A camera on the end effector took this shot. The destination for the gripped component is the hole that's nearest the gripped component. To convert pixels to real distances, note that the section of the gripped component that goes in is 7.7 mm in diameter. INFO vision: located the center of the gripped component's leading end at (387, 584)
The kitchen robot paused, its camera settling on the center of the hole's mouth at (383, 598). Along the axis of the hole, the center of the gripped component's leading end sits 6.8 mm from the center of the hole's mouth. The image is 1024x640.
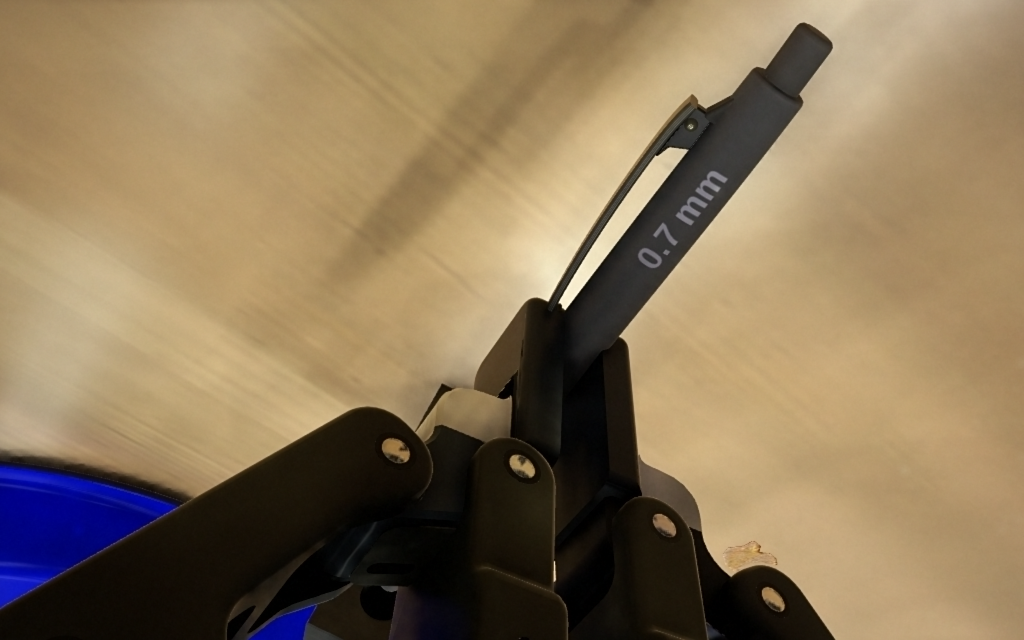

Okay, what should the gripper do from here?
Tilt the gripped component's rear end 15° to the left and 15° nearer to the camera, pivoting on its leading end. Then slide it straight in.
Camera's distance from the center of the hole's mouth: 22.6 cm
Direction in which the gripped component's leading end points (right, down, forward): [-0.50, 0.71, 0.50]
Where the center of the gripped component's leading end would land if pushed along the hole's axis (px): (383, 598)
